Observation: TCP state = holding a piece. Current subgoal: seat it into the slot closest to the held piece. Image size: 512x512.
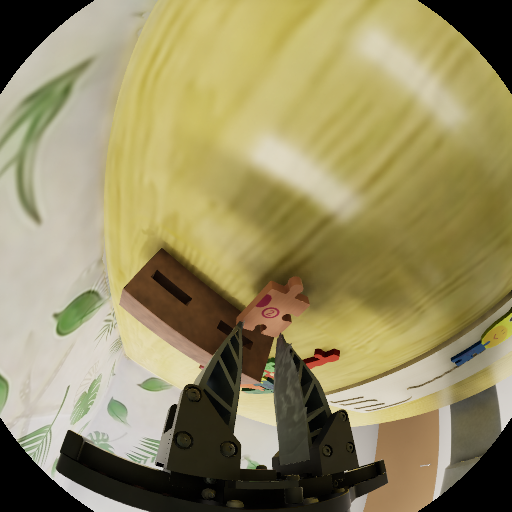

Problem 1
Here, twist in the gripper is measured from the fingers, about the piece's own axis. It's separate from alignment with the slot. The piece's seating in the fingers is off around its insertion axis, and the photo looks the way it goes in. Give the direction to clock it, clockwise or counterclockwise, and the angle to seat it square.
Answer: clockwise, 7°
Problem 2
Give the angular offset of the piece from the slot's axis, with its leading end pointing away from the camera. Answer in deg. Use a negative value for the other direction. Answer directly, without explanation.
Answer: -2
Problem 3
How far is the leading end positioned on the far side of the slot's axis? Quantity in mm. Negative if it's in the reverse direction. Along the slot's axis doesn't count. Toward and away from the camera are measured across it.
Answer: 0
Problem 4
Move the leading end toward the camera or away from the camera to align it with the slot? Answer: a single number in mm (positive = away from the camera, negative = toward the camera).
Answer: 0
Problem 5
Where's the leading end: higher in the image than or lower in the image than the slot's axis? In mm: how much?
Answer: 1 mm lower
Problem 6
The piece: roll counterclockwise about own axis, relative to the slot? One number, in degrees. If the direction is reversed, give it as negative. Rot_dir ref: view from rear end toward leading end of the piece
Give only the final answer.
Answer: 14
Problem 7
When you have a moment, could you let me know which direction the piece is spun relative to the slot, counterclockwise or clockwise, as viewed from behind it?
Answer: Counterclockwise
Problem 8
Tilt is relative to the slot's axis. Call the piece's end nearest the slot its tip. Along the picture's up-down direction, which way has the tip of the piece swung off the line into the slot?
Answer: Downward
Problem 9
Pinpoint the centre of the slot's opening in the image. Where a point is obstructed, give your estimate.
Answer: (235, 335)
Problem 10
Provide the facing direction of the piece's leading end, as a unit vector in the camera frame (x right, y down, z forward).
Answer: [-0.52, 0.69, 0.50]
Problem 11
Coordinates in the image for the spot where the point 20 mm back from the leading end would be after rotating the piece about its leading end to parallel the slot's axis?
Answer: (277, 319)
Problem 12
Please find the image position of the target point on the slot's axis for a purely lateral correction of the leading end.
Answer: (255, 327)
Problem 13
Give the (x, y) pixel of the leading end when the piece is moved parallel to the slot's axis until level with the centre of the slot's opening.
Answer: (236, 336)
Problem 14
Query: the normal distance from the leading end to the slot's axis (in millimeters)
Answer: 1
